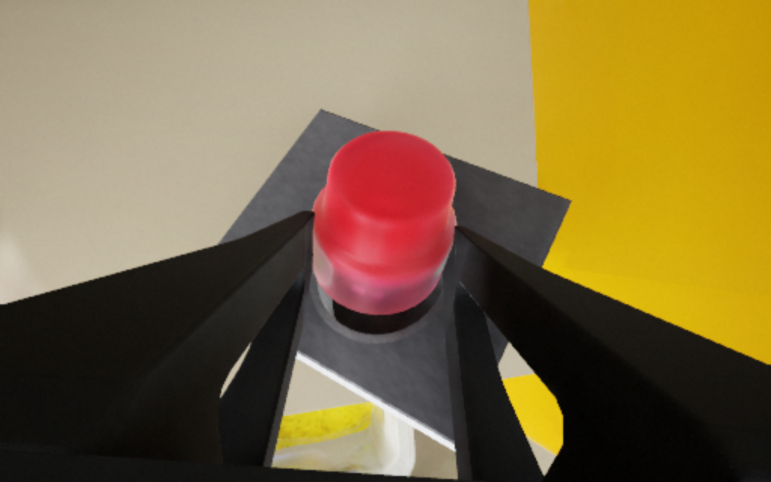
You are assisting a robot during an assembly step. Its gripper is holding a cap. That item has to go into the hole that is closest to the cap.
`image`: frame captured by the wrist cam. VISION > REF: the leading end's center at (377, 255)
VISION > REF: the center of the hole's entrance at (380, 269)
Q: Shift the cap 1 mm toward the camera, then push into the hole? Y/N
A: No. Tilt the cap's tail end 16° left and 8° toward the camera, pivoting on its leading end. Then make that move, and guide it straight in.
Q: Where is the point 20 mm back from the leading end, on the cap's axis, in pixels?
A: (387, 202)
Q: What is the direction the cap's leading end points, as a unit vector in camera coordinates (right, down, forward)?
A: [-0.11, 0.62, 0.77]
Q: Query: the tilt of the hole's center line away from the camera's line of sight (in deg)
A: 24
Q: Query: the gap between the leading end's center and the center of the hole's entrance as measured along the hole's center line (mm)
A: 7
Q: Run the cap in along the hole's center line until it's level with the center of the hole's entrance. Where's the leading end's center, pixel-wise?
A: (381, 267)
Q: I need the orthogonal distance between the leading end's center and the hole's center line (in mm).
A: 1
